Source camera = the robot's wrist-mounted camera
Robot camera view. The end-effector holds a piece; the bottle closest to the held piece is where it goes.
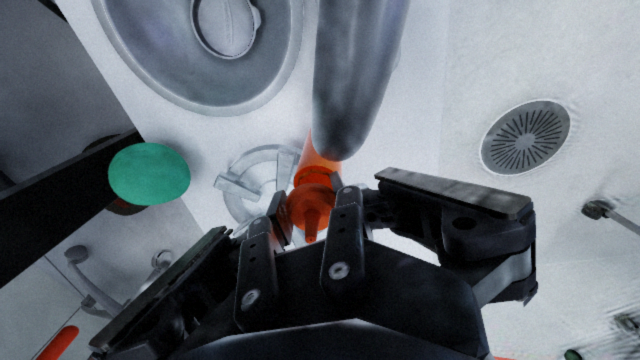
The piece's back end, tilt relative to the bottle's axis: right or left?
Right
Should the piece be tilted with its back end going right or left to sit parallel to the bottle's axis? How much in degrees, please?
Left, 5.1°
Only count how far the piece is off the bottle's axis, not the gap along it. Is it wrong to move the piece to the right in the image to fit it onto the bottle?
No
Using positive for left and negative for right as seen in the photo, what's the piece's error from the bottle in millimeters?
+1.6 mm
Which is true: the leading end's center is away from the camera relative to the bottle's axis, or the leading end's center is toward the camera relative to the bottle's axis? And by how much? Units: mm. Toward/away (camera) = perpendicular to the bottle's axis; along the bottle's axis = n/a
Away, 3.1 mm
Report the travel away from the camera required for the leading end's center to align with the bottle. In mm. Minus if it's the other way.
-3.1
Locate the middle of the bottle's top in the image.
(316, 188)
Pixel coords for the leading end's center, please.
(312, 204)
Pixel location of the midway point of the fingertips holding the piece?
(310, 193)
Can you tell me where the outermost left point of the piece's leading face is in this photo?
(285, 202)
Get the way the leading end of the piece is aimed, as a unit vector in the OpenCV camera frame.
[-0.04, -0.53, 0.85]
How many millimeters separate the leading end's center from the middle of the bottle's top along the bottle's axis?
13.7 mm
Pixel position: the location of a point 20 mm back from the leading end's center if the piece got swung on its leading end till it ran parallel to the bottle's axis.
(309, 225)
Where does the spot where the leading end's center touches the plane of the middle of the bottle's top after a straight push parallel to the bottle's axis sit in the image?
(313, 192)
